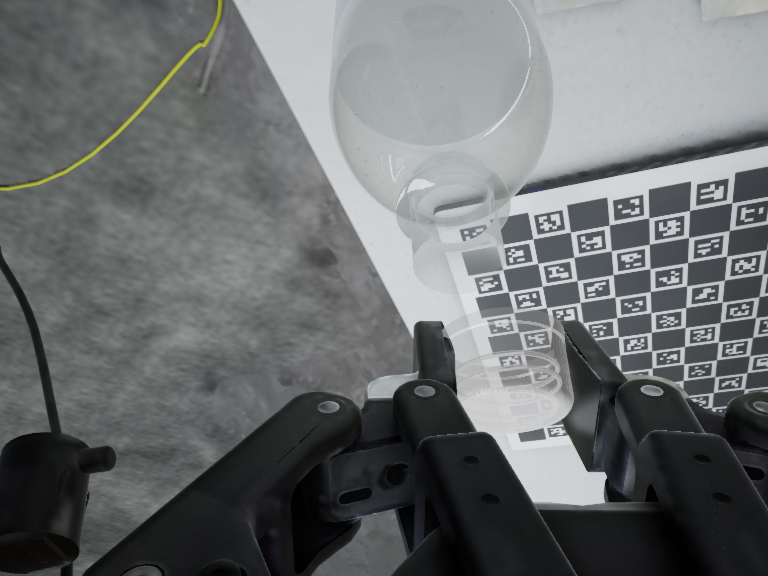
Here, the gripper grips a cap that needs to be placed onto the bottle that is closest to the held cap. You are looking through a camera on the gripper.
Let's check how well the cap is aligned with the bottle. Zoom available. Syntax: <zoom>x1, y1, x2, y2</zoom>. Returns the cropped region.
<zoom>250, 110, 620, 480</zoom>
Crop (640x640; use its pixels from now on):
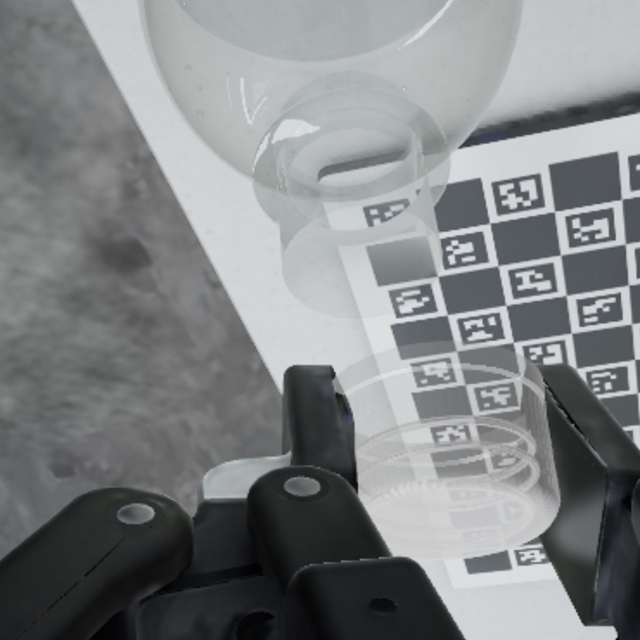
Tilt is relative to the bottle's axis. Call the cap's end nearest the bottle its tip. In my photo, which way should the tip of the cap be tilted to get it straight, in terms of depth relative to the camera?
Away from the camera
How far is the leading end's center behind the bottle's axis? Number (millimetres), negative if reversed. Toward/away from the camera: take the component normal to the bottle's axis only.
+12.8
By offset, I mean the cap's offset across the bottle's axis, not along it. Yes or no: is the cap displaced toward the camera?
No
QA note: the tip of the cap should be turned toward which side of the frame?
Left
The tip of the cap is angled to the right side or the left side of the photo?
It is angled to the right side.
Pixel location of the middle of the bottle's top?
[351, 180]
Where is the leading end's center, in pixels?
[432, 395]
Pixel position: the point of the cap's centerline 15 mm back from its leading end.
[443, 493]
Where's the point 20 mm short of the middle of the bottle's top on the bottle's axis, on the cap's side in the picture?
[362, 271]
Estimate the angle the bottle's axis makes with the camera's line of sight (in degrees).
41 degrees
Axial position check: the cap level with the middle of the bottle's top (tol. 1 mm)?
No
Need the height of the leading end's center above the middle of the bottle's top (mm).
34.2 mm
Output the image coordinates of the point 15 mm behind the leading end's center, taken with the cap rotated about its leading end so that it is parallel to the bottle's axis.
[447, 483]
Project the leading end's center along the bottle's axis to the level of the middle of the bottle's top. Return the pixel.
[406, 231]
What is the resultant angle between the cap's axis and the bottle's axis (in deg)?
11 degrees
